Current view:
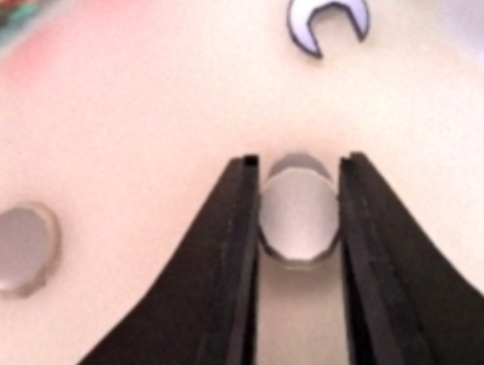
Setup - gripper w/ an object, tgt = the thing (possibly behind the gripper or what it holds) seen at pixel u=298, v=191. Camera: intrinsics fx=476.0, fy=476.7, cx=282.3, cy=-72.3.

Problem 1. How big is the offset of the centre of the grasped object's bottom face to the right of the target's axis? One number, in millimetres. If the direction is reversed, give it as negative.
-0.3
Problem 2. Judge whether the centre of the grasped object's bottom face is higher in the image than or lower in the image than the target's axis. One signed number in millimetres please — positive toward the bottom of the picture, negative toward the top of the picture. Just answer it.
4.1
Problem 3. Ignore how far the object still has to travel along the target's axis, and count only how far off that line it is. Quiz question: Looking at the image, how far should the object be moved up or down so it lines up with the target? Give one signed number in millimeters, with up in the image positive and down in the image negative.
+4.1 mm
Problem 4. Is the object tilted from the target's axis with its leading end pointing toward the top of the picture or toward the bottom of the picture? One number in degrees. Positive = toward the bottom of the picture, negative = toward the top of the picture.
22.4
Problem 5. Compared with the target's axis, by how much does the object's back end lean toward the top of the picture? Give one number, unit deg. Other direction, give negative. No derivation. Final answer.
22.4
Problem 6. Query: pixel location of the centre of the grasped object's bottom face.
(298, 220)
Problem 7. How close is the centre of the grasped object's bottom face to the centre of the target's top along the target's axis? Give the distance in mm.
Hard to tell when looking along the axis: about 5 to 17 mm. A side view would help.
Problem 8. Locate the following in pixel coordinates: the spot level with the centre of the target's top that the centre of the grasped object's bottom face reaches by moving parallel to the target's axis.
(297, 213)
